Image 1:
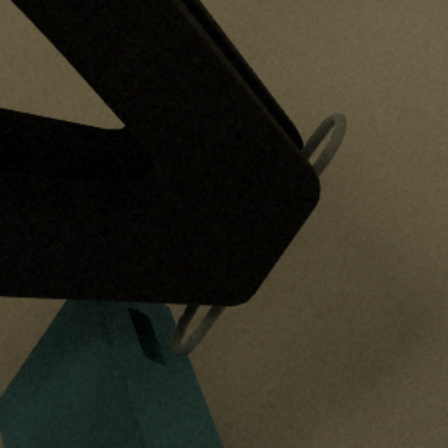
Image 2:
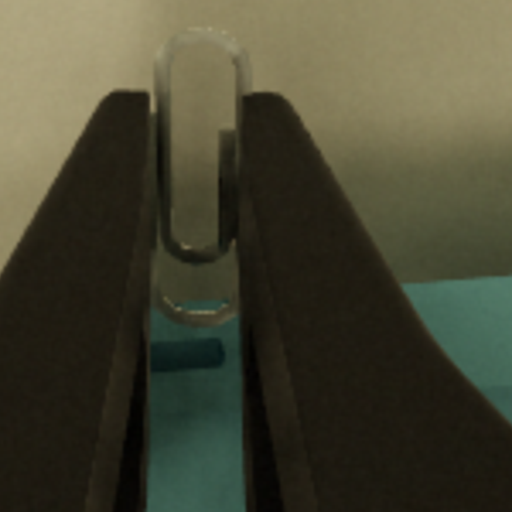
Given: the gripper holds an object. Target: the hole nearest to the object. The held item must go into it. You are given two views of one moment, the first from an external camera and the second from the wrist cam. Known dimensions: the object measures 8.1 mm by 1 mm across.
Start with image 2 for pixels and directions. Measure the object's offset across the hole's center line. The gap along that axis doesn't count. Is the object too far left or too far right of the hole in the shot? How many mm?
Right, 2.6 mm

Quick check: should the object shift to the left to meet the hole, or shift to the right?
It should shift to the left.

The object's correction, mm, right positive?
-2.6 mm

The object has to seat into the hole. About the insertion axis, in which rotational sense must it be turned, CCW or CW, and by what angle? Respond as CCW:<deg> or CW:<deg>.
CCW:11.2

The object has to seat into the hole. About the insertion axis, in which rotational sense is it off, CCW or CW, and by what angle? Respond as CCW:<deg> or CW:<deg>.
CW:11.2

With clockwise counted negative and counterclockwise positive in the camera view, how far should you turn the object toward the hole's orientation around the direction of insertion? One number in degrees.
+11.2°

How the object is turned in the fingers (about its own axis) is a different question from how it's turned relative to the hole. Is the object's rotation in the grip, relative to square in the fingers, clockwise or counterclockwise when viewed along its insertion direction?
Clockwise

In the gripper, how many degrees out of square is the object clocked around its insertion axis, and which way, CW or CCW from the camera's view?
5.0° CW

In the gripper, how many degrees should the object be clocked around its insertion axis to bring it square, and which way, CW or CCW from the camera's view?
5.0° CCW

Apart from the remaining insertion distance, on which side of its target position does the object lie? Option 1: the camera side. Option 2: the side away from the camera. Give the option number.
2
